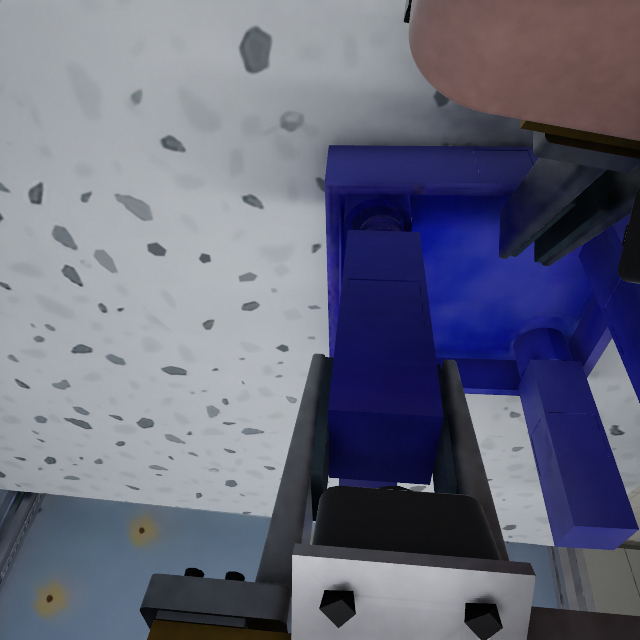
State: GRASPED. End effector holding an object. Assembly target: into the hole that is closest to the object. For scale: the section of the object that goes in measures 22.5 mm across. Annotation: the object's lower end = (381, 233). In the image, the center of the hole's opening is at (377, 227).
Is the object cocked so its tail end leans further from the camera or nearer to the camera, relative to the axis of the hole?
Nearer
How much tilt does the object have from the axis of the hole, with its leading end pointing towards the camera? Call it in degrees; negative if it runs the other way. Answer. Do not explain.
-10
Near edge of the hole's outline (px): (377, 205)
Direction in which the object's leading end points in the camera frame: [0.09, -0.61, 0.79]
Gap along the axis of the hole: 5 mm
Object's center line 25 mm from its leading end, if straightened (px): (382, 269)
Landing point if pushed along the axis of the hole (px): (381, 227)
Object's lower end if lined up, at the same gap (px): (377, 233)
